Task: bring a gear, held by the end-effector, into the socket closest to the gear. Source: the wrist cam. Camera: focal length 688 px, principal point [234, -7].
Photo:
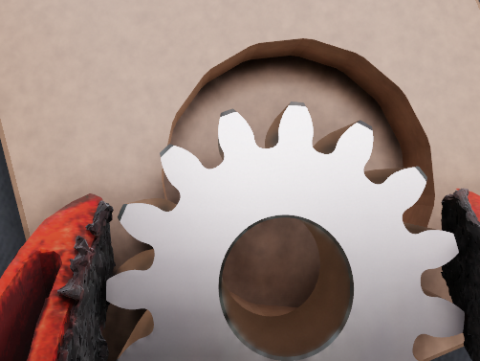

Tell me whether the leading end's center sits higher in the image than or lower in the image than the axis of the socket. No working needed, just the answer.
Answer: Lower

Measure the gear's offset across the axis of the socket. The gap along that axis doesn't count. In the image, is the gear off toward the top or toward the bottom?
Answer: Bottom

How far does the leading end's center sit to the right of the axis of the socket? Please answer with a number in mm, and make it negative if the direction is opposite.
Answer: -5.5

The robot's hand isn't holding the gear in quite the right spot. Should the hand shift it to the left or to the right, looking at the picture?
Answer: It should shift it to the right.

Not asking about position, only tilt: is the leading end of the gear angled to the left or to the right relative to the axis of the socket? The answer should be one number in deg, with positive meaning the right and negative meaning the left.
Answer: 3

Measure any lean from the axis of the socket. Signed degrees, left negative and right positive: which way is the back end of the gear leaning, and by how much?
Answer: -3°

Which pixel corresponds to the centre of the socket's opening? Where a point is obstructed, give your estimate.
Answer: [300, 173]

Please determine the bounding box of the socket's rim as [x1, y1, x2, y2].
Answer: [161, 39, 433, 322]

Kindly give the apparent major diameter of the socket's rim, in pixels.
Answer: 285

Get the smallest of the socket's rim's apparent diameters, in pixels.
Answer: 268

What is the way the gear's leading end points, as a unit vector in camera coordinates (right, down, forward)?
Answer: [-0.02, 0.26, 0.96]

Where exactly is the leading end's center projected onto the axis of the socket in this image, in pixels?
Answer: [303, 172]

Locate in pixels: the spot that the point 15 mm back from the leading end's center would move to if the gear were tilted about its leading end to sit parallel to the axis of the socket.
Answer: [284, 272]

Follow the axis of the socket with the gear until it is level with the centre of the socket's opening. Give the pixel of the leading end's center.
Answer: [267, 259]

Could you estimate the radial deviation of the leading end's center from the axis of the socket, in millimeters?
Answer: 14.1
